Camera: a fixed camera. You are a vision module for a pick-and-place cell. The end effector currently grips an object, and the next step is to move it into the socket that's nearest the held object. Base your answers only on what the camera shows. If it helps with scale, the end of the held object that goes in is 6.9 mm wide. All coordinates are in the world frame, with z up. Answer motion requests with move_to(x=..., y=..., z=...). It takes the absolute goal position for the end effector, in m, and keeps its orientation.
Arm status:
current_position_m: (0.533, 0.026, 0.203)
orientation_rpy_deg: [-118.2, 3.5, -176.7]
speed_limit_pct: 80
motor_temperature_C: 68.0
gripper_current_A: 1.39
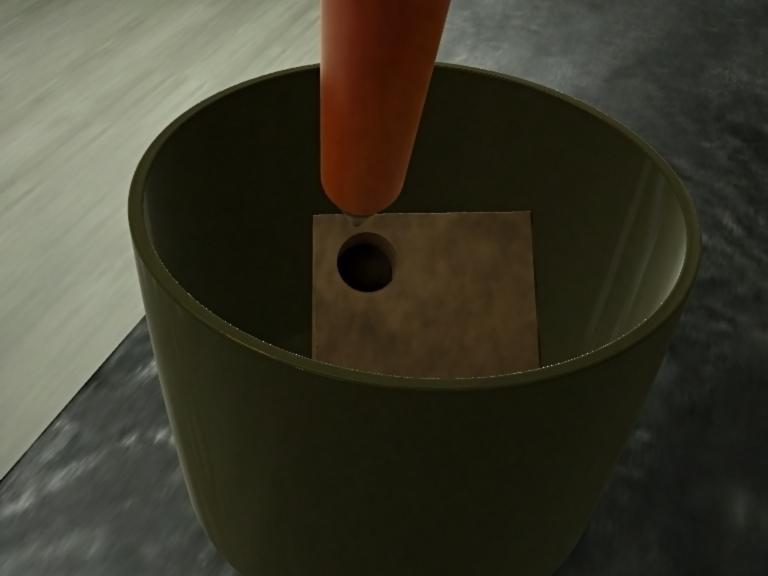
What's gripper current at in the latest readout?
1.39 A
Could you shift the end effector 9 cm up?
move_to(x=0.533, y=0.026, z=0.293)
